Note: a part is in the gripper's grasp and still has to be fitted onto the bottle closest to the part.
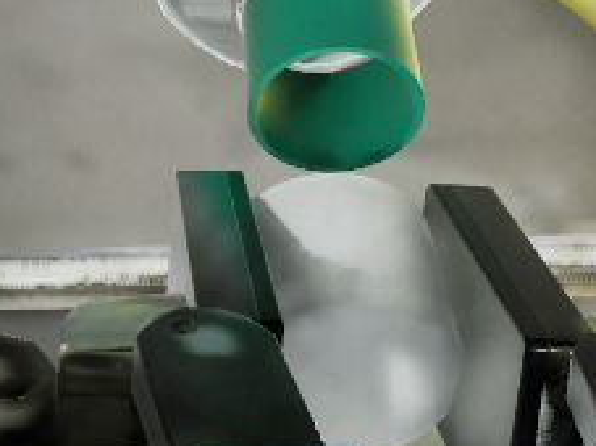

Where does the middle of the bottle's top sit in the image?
x=335, y=112

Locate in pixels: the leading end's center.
x=323, y=251

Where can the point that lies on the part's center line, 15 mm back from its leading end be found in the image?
x=345, y=357

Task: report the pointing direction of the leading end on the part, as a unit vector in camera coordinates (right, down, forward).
[0.00, -0.57, 0.82]

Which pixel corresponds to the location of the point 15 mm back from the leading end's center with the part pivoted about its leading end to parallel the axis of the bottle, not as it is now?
x=336, y=367

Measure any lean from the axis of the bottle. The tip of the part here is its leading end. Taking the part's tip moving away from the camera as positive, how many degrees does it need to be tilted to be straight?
-5°

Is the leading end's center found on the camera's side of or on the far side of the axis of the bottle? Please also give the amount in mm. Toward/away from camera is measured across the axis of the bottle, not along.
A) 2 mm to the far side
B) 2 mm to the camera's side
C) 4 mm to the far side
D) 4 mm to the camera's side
C

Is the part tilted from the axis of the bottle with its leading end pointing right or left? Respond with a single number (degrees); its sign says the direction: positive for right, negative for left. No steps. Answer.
-4

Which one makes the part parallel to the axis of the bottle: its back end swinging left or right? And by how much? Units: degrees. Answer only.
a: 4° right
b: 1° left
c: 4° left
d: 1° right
c
